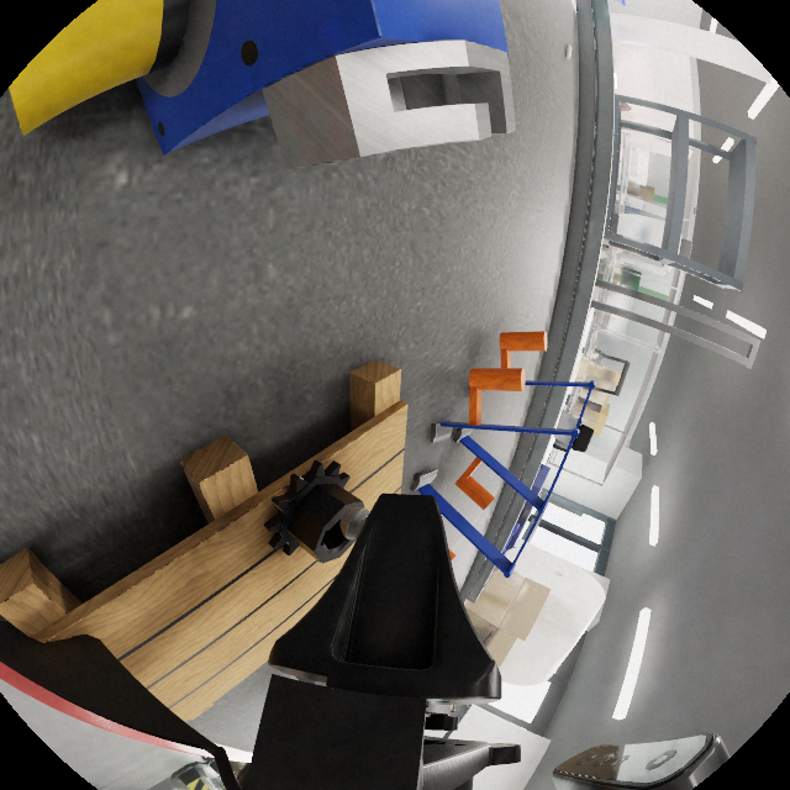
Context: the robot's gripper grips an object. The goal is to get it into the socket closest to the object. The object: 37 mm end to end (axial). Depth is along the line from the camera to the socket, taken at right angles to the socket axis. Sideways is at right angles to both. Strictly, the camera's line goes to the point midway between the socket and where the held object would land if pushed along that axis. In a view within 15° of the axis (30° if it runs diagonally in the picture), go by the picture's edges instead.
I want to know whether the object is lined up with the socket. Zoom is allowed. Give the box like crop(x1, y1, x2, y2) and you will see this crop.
crop(240, 430, 410, 600)
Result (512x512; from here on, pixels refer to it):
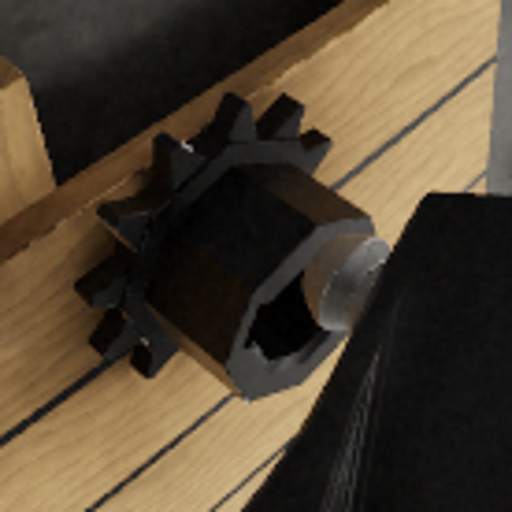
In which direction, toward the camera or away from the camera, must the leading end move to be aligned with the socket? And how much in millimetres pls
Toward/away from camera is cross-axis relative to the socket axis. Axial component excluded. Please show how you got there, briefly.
Leading end at (326, 265), socket at (302, 313)
Gap along the axis ≈ 6.3 mm
Pushed straight in, it lands at (295, 244)
Its miss has a component of 46.4 px toward the camera
Scale that way ≈ 2.93 px/mm
Offset = 46.4 / 2.93 = 15.8 mm
Answer: away, 15.8 mm
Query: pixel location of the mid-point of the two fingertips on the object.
(508, 320)
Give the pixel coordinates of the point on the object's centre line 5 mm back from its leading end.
(351, 282)
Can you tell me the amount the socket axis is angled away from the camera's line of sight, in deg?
64 deg
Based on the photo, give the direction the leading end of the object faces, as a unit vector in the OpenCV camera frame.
[-0.81, -0.32, 0.50]
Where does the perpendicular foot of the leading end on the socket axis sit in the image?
(330, 333)
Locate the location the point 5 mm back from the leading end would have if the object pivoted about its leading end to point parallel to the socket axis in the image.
(350, 282)
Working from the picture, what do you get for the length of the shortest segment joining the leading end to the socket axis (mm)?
17.9 mm
